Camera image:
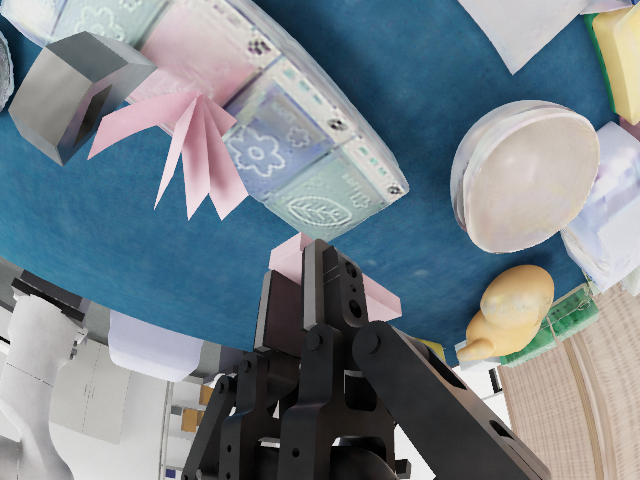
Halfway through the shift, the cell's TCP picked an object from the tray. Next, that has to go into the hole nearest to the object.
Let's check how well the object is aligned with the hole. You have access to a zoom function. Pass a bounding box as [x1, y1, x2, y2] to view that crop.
[0, 0, 390, 390]
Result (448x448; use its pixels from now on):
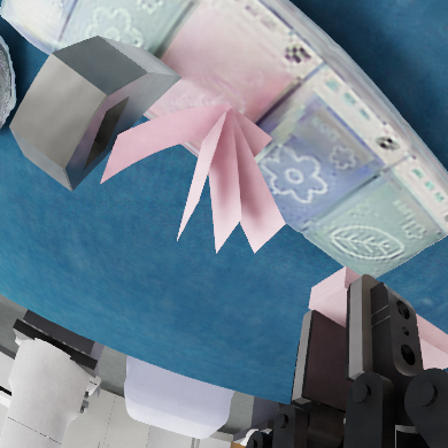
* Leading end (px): [326, 287]
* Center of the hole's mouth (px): [105, 132]
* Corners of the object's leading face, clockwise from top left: [311, 287], [346, 265], [344, 287], [308, 308]
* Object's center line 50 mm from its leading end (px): [413, 339]
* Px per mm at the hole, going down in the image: 3.6
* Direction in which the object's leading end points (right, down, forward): [-0.69, -0.48, -0.55]
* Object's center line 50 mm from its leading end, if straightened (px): [408, 339]
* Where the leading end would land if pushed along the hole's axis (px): [103, 133]
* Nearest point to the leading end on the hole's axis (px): [325, 284]

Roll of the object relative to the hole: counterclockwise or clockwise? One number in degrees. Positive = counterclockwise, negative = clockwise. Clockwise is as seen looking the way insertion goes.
6

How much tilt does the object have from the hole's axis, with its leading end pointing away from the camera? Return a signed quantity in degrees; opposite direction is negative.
3

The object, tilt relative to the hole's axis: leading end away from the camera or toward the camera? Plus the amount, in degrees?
Away, 3°

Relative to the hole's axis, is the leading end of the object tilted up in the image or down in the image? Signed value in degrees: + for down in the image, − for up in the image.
1

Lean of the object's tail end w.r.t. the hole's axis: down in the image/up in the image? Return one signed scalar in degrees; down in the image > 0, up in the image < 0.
-1

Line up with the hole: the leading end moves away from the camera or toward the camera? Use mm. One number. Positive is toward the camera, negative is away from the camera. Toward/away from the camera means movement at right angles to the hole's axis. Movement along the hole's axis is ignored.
-1.6
